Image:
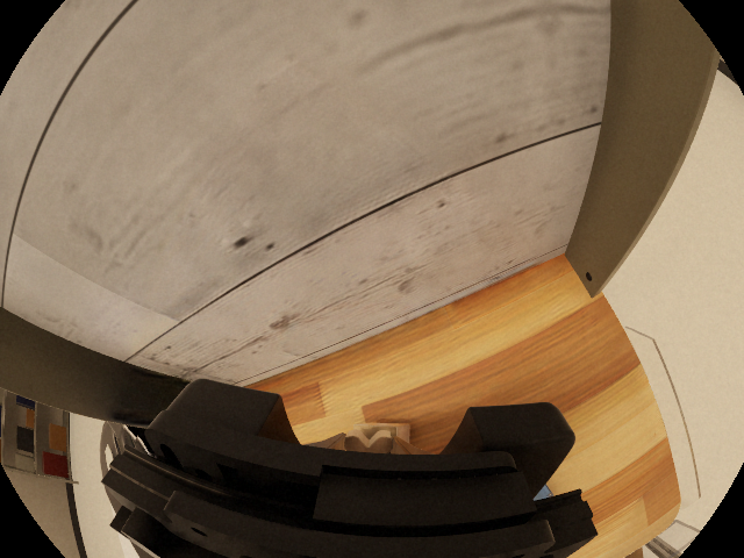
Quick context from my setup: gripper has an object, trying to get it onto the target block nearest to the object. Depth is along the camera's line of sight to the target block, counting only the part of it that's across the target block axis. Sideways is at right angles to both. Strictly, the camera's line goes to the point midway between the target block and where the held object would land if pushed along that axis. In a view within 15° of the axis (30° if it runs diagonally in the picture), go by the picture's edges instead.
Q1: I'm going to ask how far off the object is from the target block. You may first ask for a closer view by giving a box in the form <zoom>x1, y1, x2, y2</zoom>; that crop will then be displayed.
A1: <zoom>310, 380, 430, 500</zoom>
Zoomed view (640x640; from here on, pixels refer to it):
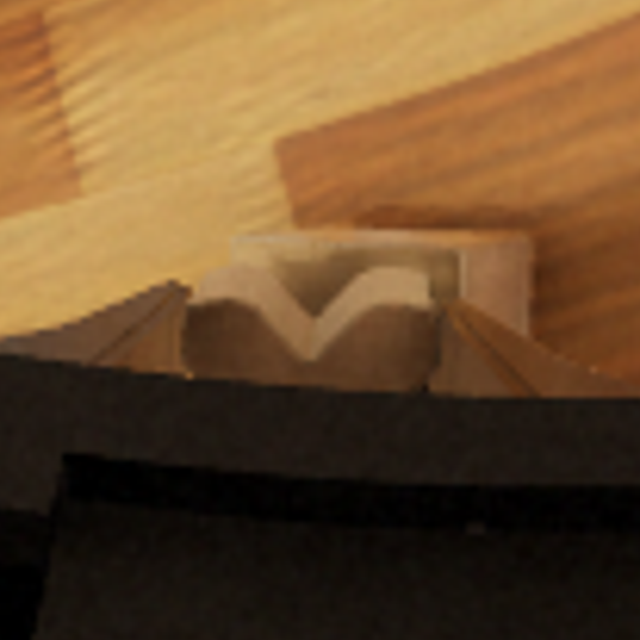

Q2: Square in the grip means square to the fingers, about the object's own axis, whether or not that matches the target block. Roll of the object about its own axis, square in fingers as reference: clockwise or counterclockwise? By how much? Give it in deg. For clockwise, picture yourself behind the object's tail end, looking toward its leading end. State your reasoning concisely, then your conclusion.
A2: Across its leading end, its midline runs from x=196, y=366 to x=428, y=372
Square in the fingers, that would run from x=196, y=360 to x=427, y=378
So it's rolled about 3° counterclockwise
So: counterclockwise, 3°

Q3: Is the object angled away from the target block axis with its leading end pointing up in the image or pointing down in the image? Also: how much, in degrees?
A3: up, 11°

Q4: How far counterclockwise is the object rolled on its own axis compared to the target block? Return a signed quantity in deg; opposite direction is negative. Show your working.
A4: Across its leading end, its midline runs from x=196, y=366 to x=428, y=372
Matched to the target block, that would run from x=196, y=367 to x=428, y=372
So it's rolled about 0°
So: 0

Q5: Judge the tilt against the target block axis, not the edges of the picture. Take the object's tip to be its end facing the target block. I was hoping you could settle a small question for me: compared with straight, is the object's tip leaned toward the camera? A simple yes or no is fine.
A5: No

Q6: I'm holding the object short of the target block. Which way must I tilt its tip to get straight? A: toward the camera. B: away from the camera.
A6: A
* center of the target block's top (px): x=337, y=366
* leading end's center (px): x=311, y=371
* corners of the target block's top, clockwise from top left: x=225, y=234, x=464, y=246, x=457, y=499, x=216, y=473
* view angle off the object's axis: 13°
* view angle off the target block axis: 23°
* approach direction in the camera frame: [0.38, 0.41, 0.83]
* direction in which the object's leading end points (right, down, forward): [0.01, 0.37, 0.93]
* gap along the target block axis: 7.3 mm
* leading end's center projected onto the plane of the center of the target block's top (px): x=336, y=363
